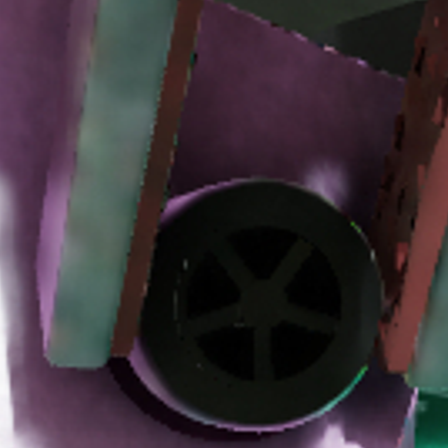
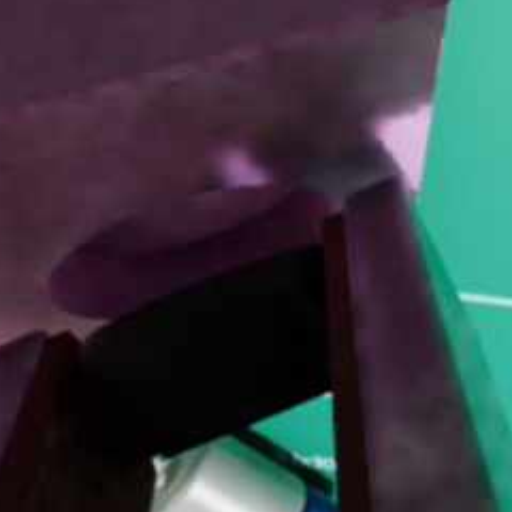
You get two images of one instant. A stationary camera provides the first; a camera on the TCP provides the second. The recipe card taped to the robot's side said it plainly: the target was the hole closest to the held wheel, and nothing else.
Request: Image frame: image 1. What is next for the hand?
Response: Tilt the held wheel's rear end 14 degrees up in the image, pivoting on its leading end. Then push it straight in.
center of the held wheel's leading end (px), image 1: x=239, y=304
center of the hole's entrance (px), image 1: x=229, y=314
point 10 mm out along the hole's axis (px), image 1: x=250, y=289
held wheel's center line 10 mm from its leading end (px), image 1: x=261, y=304
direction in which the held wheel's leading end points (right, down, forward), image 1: [-0.44, 0.04, 0.90]
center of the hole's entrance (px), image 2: x=197, y=257
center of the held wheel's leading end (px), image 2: x=210, y=294
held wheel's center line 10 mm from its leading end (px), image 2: x=250, y=403
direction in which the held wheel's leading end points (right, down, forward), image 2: [-0.37, -0.90, 0.21]
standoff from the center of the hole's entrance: 4 mm
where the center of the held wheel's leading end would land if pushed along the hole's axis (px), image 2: x=199, y=255
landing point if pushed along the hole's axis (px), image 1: x=231, y=313
